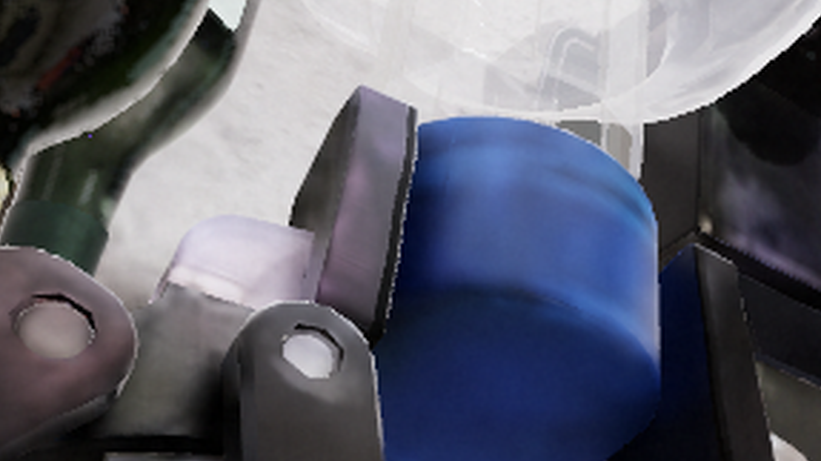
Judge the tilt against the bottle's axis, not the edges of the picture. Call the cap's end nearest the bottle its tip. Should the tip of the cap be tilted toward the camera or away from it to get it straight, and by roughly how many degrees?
Toward the camera, 10°
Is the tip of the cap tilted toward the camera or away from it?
away
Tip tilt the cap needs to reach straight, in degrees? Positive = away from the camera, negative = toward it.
-10°
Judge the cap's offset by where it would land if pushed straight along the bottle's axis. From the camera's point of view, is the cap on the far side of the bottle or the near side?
The far side
